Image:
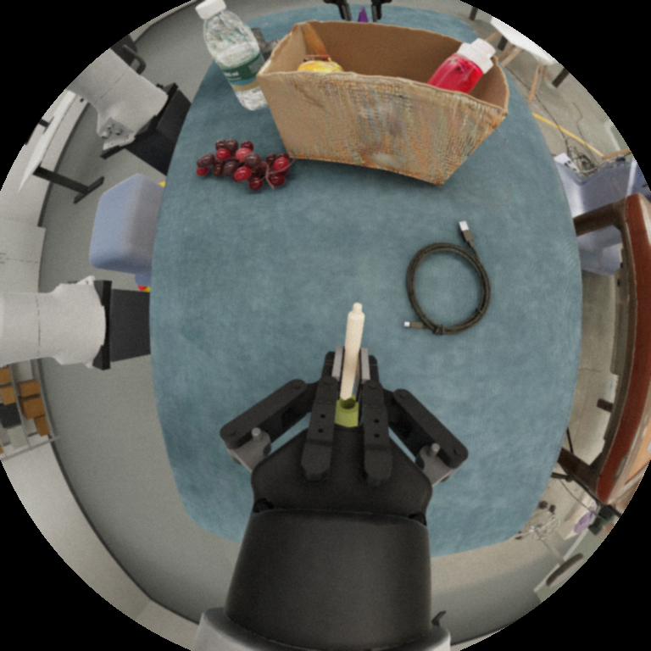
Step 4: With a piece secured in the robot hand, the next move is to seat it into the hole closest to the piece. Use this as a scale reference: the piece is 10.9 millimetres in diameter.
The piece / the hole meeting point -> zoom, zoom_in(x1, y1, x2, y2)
zoom_in(300, 340, 400, 440)
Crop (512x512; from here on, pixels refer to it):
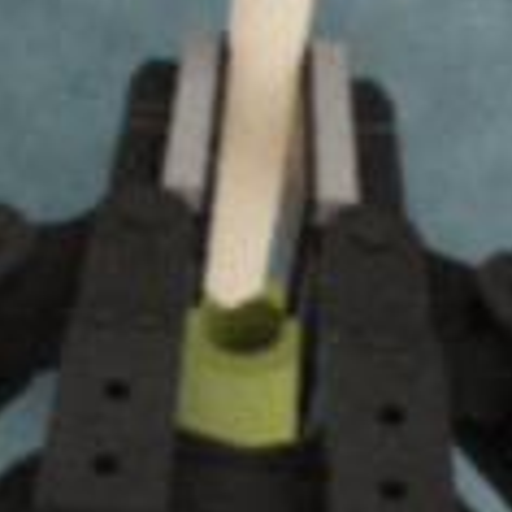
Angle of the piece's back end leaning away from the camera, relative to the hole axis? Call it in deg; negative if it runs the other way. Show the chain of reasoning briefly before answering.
Leading end at (228, 300)
50 mm back along its center line: (258, 101)
If it were straight, that would be at (233, 75)
The difference has a component of 23.6 px closer to the camera
At about 3.98 px/mm, that's 23.6 / 3.98 = 5.9 mm
Its back end leans asin(5.9 / 50) = 7° that way, so its leading end points farther from the camera
Final answer: -7
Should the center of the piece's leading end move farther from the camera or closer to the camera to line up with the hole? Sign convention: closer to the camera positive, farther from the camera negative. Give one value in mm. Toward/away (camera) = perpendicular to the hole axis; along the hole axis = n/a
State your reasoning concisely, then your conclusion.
Leading end at (228, 300), hole at (243, 323)
Gap along the axis ≈ 9.8 mm
Pushed straight in, it lands at (227, 336)
Its miss has a component of 13.1 px closer to the camera
Scale that way ≈ 3.99 px/mm
Offset = 13.1 / 3.99 = 3.3 mm
Final answer: -3.3
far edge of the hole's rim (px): (244, 293)
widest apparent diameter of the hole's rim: 84 px
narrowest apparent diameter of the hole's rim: 61 px
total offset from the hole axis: 4.4 mm
